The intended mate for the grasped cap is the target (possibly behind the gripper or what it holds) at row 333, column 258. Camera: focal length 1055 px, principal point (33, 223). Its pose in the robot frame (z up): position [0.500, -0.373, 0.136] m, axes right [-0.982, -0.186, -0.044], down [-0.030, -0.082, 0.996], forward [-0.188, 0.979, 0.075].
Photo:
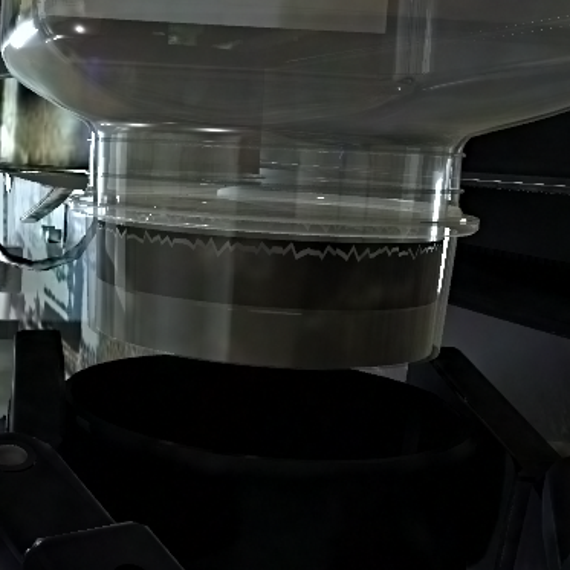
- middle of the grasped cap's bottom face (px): (259, 398)
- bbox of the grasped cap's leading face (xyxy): [59, 352, 477, 465]
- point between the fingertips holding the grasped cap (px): (227, 381)
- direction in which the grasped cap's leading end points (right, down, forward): [0.04, -0.99, -0.10]
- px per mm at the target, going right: 7.2
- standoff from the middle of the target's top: 8 mm
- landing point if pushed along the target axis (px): (263, 343)
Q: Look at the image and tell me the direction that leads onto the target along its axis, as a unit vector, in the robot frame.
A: [0.00, 0.00, -1.00]
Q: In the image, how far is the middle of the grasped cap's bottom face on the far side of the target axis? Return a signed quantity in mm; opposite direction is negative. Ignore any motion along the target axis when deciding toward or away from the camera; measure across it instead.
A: -8
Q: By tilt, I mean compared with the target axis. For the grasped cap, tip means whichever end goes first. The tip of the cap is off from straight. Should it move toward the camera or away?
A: away
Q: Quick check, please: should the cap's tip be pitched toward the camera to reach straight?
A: No
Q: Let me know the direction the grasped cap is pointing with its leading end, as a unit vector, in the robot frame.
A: [0.01, -0.02, -1.00]
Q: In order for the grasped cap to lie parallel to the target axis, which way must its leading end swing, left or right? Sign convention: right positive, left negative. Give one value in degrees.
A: 0
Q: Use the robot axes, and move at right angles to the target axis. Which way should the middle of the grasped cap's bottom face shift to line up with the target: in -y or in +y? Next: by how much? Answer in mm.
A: +y, 7 mm
